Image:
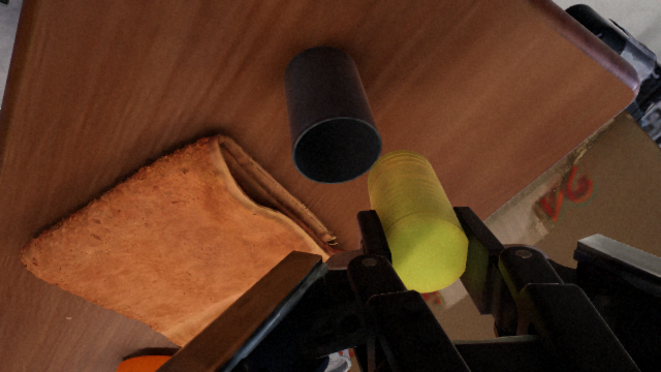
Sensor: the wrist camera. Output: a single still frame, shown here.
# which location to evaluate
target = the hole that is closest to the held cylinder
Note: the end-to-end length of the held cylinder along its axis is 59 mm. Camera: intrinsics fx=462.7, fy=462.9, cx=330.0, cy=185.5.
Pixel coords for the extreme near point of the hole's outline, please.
(326, 121)
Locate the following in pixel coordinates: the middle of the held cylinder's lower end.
(400, 180)
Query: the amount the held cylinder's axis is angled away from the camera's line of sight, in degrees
26.2°
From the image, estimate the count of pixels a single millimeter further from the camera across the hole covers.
1.5
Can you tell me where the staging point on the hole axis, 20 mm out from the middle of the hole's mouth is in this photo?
(344, 183)
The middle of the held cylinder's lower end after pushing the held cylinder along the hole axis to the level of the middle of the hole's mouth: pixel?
(387, 142)
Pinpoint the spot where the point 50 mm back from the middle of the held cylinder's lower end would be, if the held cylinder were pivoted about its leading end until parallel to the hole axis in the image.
(434, 278)
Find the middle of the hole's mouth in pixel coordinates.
(337, 153)
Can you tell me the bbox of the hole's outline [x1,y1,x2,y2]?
[294, 118, 379, 182]
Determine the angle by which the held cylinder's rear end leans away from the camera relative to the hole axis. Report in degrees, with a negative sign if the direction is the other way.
-23.4
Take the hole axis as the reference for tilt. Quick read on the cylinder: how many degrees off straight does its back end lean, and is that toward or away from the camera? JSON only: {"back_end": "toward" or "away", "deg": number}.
{"back_end": "toward", "deg": 23.4}
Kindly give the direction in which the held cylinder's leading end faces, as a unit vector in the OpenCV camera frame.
[0.00, -0.43, 0.90]
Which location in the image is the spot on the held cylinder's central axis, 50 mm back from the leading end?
(420, 241)
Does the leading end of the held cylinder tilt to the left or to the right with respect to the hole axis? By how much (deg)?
right, 2.3°
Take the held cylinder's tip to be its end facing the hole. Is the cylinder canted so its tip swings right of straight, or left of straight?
Right
